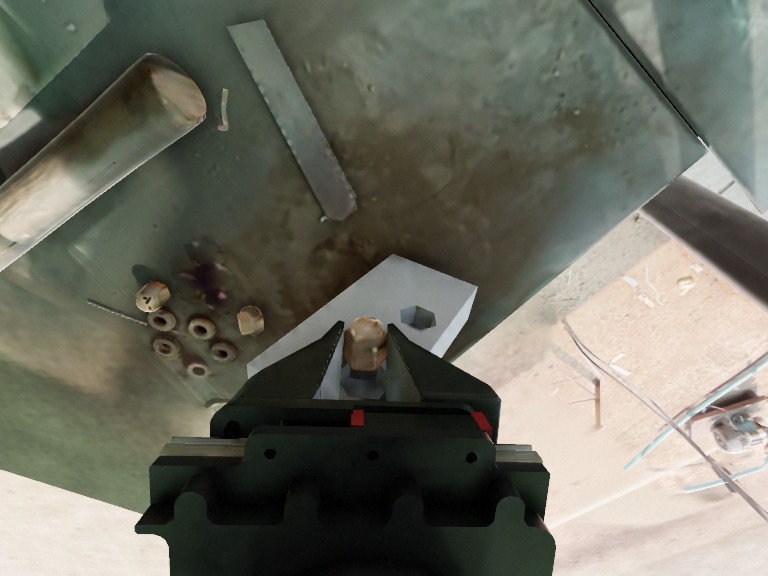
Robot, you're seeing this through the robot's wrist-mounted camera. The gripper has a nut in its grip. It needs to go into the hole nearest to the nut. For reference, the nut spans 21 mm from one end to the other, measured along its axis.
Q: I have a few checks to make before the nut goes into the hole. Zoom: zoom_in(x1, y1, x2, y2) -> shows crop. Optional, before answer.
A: zoom_in(300, 300, 430, 430)
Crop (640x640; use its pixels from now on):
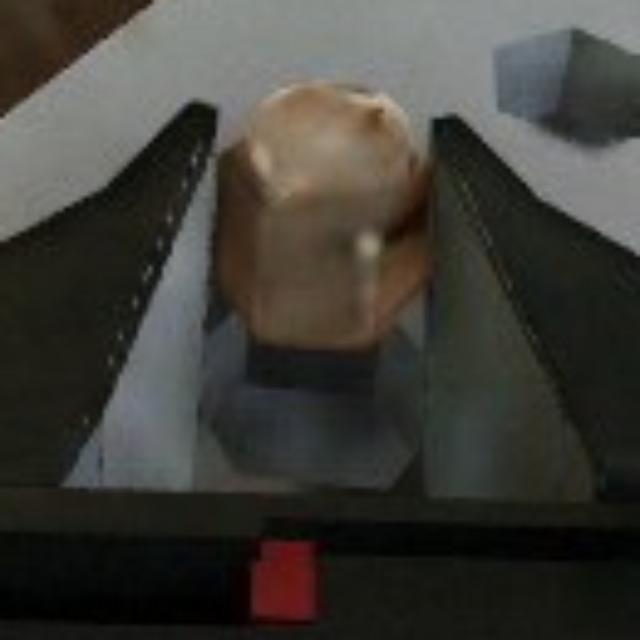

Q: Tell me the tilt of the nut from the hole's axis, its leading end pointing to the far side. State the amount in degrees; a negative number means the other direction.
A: -4

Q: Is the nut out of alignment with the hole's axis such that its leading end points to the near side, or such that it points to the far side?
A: near side

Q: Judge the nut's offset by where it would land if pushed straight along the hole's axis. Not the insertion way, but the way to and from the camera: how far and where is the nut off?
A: 5.2 mm too far from the camera

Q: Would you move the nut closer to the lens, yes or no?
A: Yes
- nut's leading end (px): [316, 292]
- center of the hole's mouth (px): [316, 386]
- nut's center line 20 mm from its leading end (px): [334, 110]
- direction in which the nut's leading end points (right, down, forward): [-0.10, 0.86, 0.49]
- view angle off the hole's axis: 43 deg
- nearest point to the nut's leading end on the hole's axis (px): [323, 334]
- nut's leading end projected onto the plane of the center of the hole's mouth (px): [309, 342]
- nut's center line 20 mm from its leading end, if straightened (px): [338, 121]
